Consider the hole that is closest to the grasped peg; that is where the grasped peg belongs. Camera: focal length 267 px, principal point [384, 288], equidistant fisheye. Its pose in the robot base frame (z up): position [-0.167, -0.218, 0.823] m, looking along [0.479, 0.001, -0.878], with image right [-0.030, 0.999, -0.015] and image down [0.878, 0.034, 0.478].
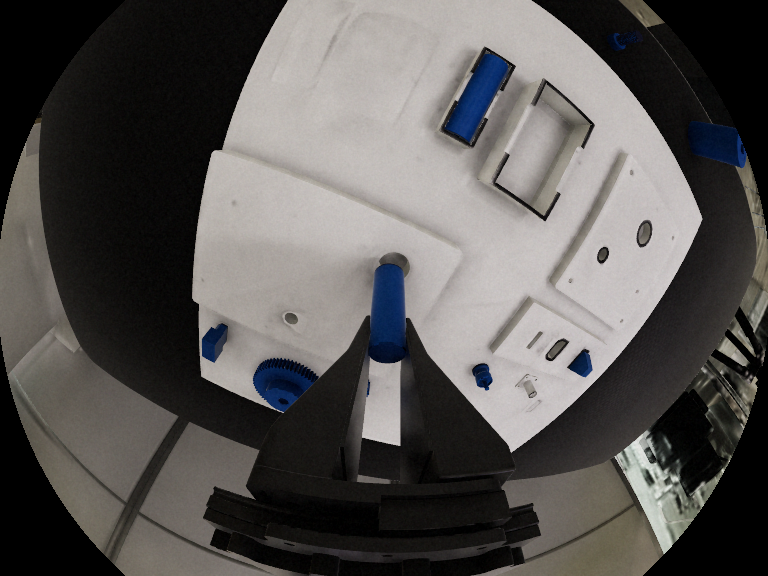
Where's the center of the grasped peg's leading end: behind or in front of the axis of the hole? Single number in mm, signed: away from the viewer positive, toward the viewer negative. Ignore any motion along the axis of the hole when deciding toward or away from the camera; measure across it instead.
2.3
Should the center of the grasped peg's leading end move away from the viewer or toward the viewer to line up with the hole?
Toward
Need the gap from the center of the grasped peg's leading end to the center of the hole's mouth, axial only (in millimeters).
4.2
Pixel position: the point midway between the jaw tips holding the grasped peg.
[388, 327]
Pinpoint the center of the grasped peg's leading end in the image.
[389, 274]
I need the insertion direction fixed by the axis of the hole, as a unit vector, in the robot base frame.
[0.00, 0.00, -1.00]
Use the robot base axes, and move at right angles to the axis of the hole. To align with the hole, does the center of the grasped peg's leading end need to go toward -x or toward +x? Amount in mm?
2.4 mm -x
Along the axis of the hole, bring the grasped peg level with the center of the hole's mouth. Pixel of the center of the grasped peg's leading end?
[389, 271]
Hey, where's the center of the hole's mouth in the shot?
[393, 267]
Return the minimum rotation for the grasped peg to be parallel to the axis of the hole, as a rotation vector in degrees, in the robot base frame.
[0, -14, 0]
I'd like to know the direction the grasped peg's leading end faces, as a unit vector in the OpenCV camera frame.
[0.03, -0.68, 0.73]
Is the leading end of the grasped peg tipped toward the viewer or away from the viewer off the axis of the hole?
Toward
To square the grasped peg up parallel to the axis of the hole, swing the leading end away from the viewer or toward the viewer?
Away
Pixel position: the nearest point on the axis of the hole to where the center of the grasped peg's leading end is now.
[393, 270]
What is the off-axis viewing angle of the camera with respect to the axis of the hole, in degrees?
24
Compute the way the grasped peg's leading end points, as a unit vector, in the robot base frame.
[-0.25, 0.01, -0.97]
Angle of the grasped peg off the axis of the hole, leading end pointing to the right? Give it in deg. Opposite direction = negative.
1
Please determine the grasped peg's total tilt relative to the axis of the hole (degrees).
14
